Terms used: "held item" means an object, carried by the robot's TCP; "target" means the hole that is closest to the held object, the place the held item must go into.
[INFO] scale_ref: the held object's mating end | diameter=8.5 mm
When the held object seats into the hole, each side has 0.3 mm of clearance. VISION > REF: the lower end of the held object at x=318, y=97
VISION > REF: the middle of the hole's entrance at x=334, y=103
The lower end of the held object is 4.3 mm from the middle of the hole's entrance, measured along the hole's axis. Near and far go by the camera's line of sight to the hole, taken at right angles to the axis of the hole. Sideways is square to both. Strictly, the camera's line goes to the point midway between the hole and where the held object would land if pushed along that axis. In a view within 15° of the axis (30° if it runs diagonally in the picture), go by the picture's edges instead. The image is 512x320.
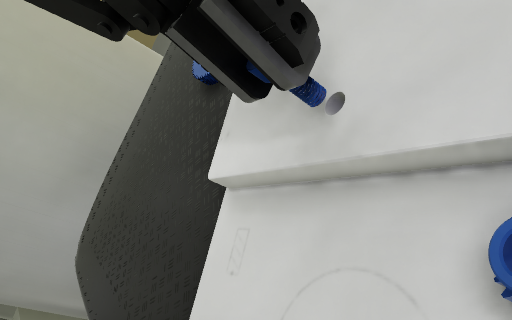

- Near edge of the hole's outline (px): x=341, y=108
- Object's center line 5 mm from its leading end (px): x=308, y=90
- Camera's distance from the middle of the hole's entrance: 14.7 cm
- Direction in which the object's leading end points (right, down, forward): [0.76, 0.42, 0.50]
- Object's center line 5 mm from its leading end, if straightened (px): x=308, y=91
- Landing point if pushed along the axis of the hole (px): x=326, y=103
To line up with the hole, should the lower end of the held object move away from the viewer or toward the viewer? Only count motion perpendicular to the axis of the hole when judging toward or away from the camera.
Toward
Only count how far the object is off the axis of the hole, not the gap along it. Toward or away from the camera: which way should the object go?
Toward the camera
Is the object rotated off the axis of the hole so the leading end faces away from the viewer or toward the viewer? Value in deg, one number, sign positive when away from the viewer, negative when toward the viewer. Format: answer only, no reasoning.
-2.9
